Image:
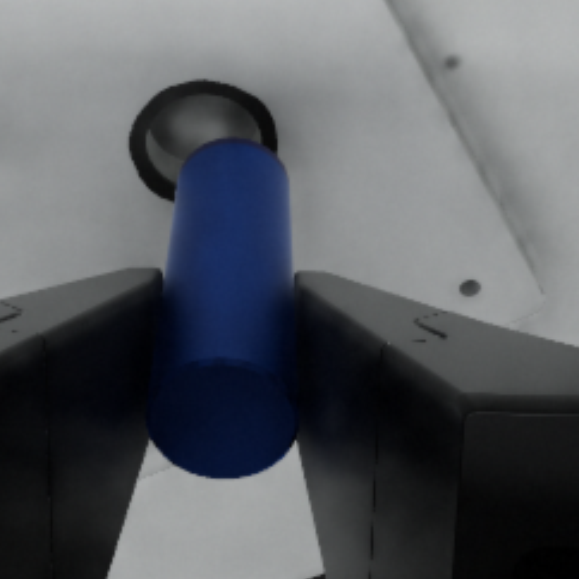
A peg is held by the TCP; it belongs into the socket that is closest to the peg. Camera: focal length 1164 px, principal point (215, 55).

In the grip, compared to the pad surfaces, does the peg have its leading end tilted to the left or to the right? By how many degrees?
0°
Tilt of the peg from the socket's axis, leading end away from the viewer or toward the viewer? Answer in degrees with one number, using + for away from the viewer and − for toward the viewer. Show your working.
Leading end at (233, 185)
30 mm back along its center line: (227, 310)
If it were straight, that would be at (242, 326)
The difference has a component of 15.3 px toward the viewer
At about 6.45 px/mm, that's 15.3 / 6.45 = 2.4 mm
Its rear end leans asin(2.4 / 30) = 5° that way, so its leading end points away from the viewer
Final answer: +5
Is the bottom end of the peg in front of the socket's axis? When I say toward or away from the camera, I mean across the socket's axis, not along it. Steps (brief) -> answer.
Leading end at (233, 185), socket at (203, 144)
Gap along the axis ≈ 6.7 mm
Pushed straight in, it lands at (231, 159)
Its miss has a component of 16.5 px away from the viewer
Scale that way ≈ 5.69 px/mm
Offset = 16.5 / 5.69 = 2.9 mm
Final answer: No
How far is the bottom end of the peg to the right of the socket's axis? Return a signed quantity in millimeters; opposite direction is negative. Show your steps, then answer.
Leading end at (233, 185), socket at (203, 144)
Gap along the axis ≈ 6.7 mm
Pushed straight in, it lands at (231, 159)
Its miss has a component of 27.4 px to the right
Scale that way ≈ 6.75 px/mm
Offset = 27.4 / 6.75 = 4.1 mm
Final answer: +4.1
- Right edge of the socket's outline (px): (262, 142)
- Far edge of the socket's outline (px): (206, 192)
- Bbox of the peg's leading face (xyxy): [177, 135, 289, 233]
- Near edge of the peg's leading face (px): (231, 135)
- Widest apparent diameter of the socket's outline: 116 px
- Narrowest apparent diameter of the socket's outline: 98 px
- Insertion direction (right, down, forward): [-0.02, -0.47, 0.88]
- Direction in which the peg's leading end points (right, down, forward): [0.04, -0.40, 0.92]
